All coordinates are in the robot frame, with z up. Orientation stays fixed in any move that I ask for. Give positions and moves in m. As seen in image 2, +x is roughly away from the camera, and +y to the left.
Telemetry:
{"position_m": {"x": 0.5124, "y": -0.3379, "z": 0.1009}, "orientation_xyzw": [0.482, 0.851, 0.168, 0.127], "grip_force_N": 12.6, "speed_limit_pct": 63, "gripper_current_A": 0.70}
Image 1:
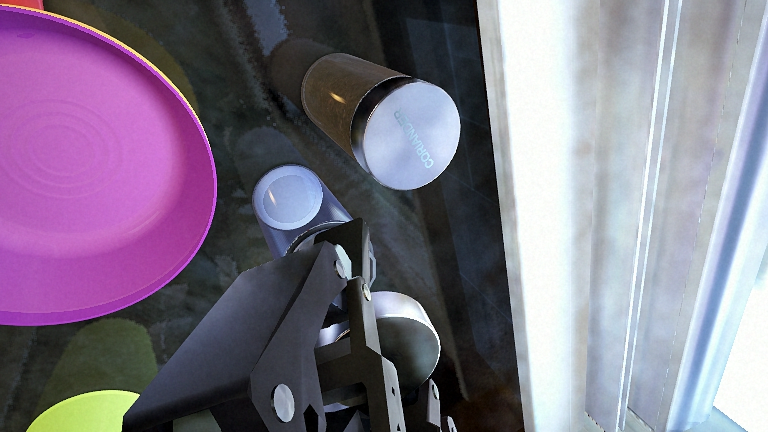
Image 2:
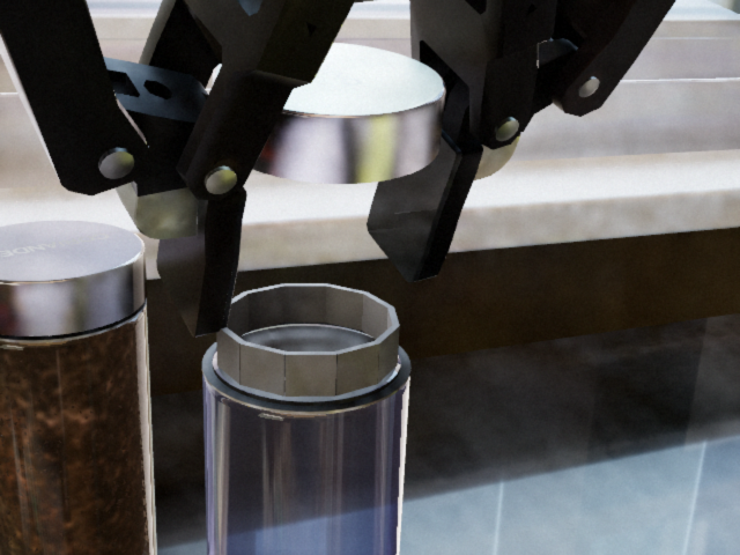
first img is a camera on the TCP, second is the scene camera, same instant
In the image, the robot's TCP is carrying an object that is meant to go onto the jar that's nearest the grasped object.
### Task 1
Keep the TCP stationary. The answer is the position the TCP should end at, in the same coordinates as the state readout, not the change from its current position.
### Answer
{"x": 0.5124, "y": -0.3379, "z": 0.1009}

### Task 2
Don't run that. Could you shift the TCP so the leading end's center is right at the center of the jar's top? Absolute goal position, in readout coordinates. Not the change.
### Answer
{"x": 0.5111, "y": -0.3350, "z": 0.0641}
